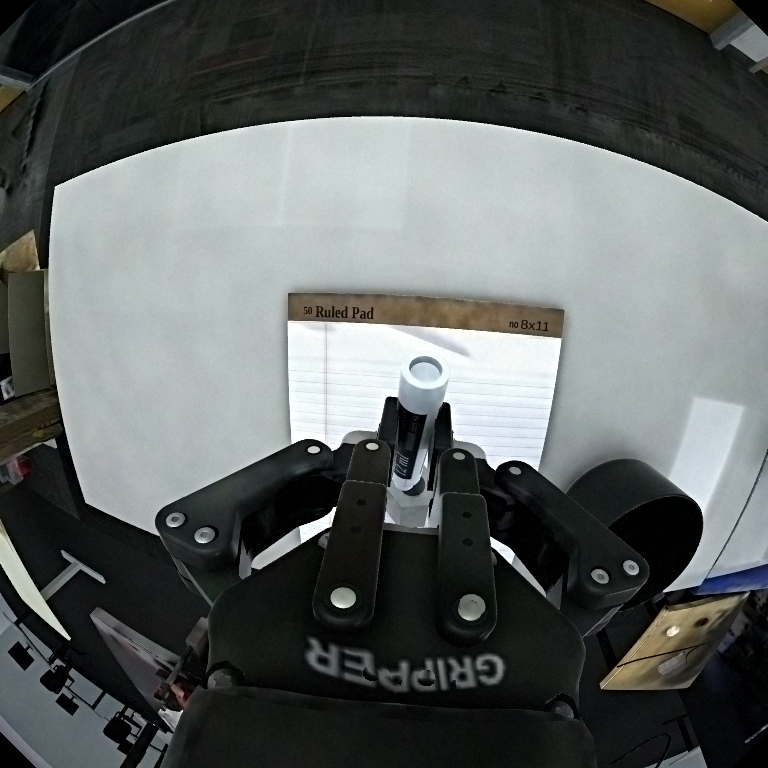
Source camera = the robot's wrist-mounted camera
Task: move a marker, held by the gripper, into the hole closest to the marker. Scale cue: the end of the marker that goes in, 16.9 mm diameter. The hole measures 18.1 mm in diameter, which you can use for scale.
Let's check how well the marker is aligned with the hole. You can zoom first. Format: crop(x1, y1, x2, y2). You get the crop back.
crop(310, 420, 490, 600)
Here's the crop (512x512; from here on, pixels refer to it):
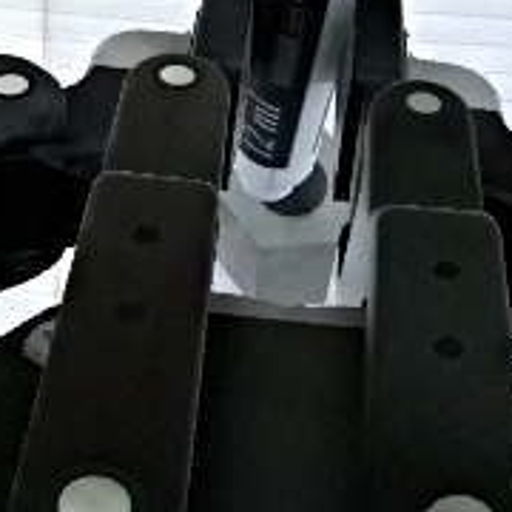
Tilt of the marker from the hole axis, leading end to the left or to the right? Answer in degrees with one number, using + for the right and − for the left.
-3
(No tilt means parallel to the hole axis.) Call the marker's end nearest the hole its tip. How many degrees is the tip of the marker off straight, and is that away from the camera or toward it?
6°, away from the camera
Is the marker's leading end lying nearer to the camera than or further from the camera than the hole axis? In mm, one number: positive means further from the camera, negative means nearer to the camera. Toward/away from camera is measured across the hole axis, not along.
-16.4
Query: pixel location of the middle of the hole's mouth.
[291, 183]
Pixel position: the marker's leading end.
[268, 174]
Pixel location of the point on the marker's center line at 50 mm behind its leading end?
[290, 63]
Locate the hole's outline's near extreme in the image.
[288, 216]
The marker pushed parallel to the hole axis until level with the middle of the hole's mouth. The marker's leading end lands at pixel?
[263, 241]
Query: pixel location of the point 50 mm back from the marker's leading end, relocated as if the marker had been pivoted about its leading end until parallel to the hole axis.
[277, 33]
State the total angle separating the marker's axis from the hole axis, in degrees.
7°
